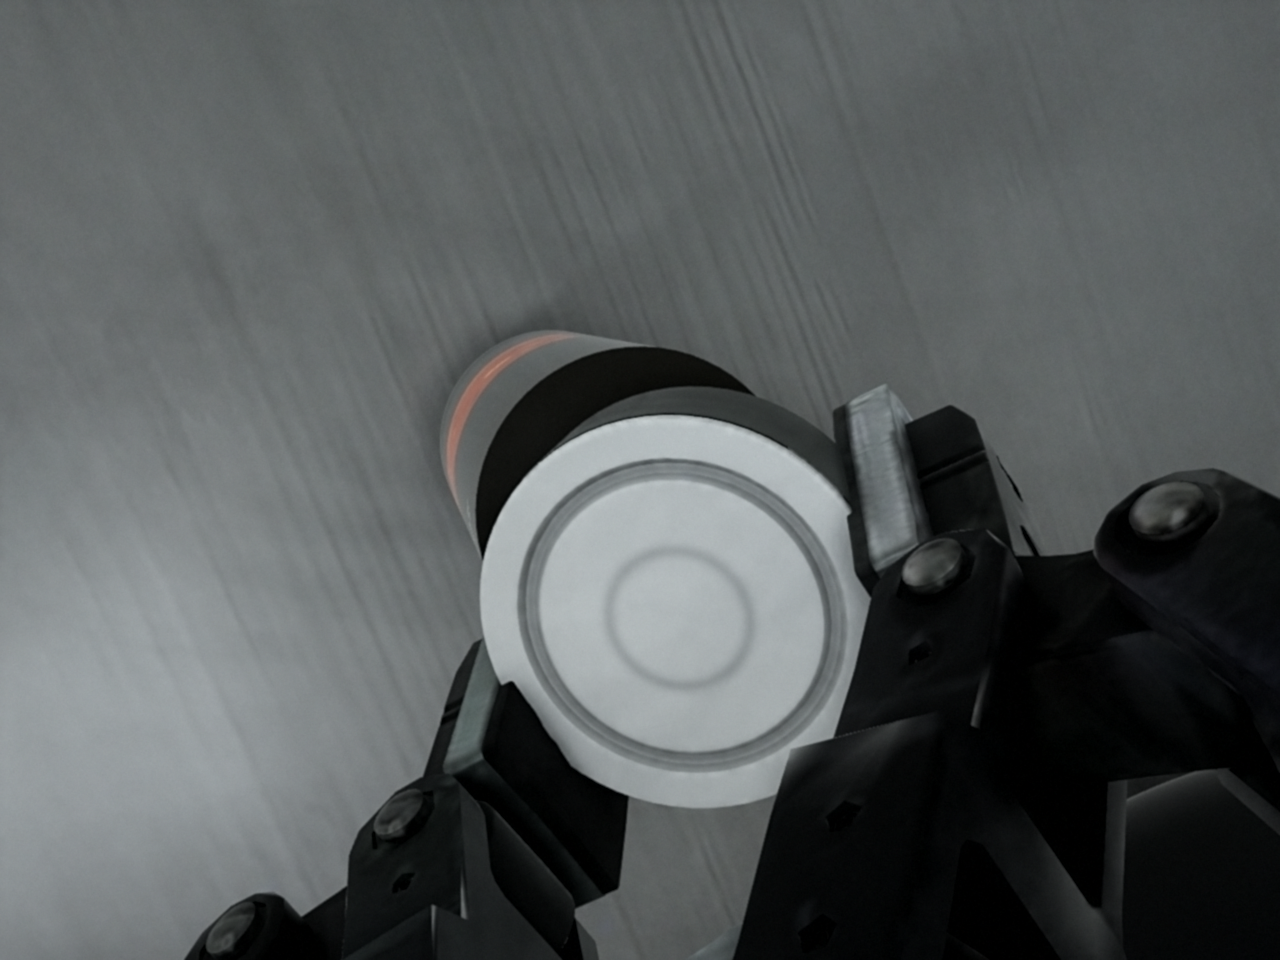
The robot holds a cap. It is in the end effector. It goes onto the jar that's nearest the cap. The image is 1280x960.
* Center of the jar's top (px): [640, 511]
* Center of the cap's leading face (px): [701, 575]
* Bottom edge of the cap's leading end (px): [705, 752]
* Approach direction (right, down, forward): [-0.19, -0.12, 0.97]
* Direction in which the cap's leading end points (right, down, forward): [0.22, -0.27, 0.94]

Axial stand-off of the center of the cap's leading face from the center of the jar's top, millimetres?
Unclear from nearly end-on: roughly 24 to 42 mm. A side view would help.
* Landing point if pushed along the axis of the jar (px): [650, 534]

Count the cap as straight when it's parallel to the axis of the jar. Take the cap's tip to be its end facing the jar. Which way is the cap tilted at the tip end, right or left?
Right

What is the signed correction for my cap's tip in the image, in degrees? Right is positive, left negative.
-23°

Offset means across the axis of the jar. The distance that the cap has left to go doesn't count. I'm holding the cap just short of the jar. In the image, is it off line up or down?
down

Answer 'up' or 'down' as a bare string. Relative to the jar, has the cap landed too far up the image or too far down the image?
down

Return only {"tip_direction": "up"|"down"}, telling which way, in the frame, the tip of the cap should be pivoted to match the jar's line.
{"tip_direction": "down"}

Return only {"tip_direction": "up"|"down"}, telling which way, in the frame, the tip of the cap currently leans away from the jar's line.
{"tip_direction": "up"}
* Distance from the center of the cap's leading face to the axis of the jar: 3.2 mm
